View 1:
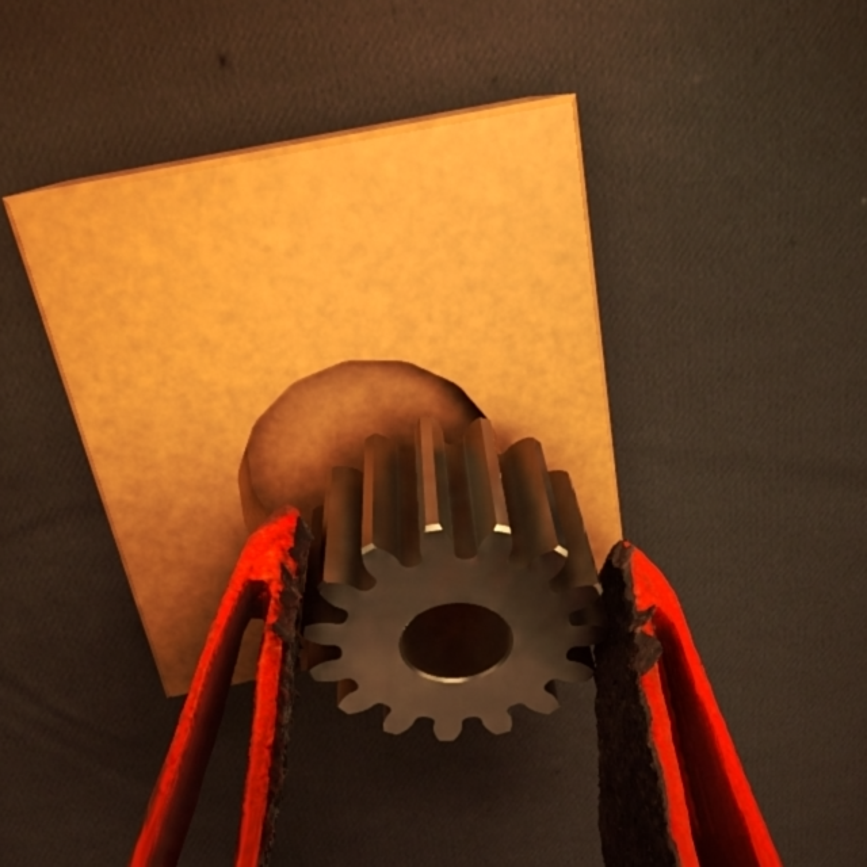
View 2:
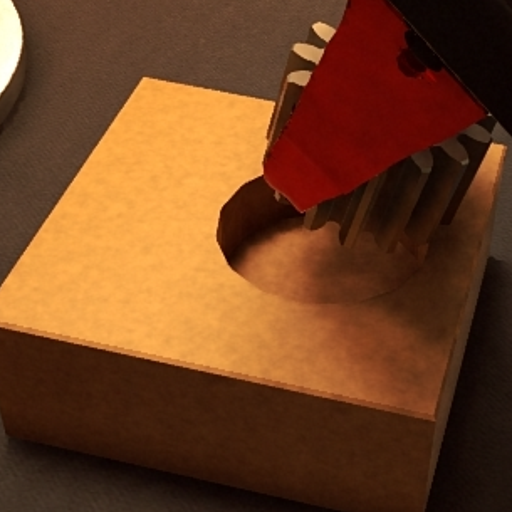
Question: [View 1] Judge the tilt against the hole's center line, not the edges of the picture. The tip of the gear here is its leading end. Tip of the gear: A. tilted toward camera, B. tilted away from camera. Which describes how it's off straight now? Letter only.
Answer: A
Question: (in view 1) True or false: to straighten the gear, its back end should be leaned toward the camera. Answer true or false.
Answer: true
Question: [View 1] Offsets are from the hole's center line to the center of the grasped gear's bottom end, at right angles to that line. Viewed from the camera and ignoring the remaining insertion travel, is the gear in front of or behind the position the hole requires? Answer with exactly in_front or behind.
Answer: behind
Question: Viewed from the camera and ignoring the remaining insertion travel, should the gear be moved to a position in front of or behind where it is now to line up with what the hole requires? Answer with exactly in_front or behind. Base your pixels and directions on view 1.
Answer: in_front
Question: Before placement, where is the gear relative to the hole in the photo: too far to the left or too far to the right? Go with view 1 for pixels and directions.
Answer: It's too far to the right.
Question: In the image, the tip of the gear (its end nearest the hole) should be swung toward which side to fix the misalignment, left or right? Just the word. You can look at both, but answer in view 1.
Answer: left
